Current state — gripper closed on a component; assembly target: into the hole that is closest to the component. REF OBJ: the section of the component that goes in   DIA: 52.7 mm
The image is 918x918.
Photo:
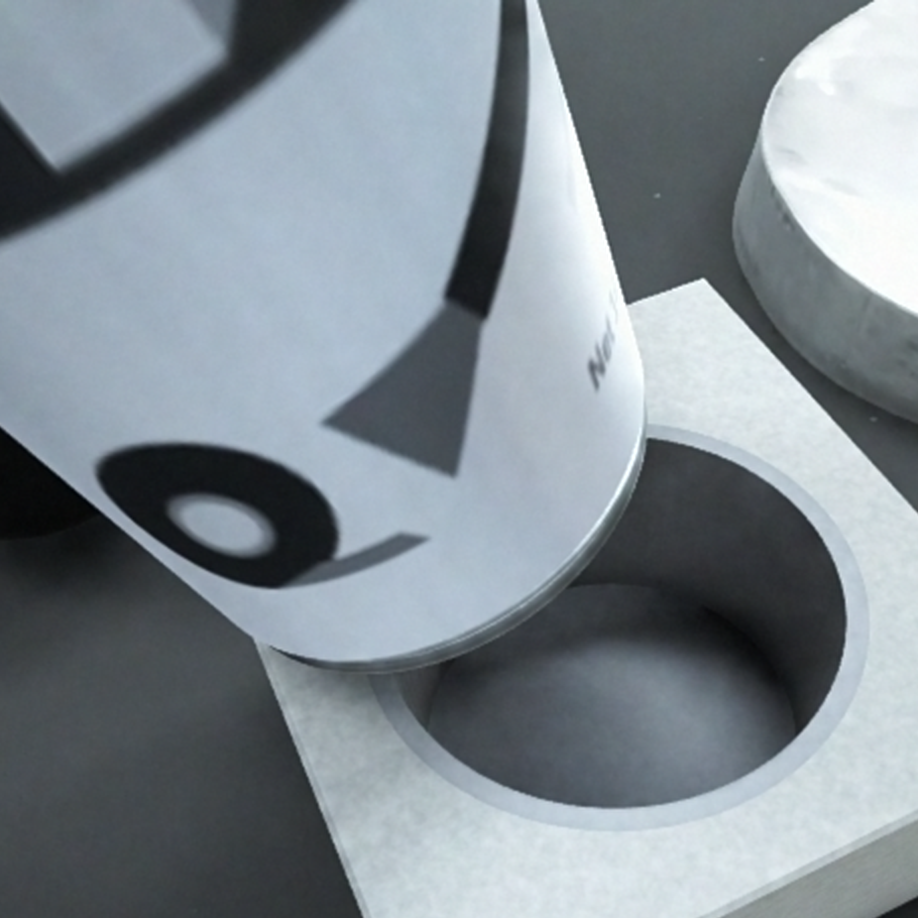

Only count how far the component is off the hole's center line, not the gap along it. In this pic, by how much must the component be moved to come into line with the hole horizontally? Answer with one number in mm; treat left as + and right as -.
-19.7 mm
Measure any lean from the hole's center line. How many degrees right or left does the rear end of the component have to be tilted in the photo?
15.7° right.
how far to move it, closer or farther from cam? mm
closer, 12.5 mm
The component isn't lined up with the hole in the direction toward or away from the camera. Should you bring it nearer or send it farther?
Nearer
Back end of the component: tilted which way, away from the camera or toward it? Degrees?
Toward the camera, 2.0°
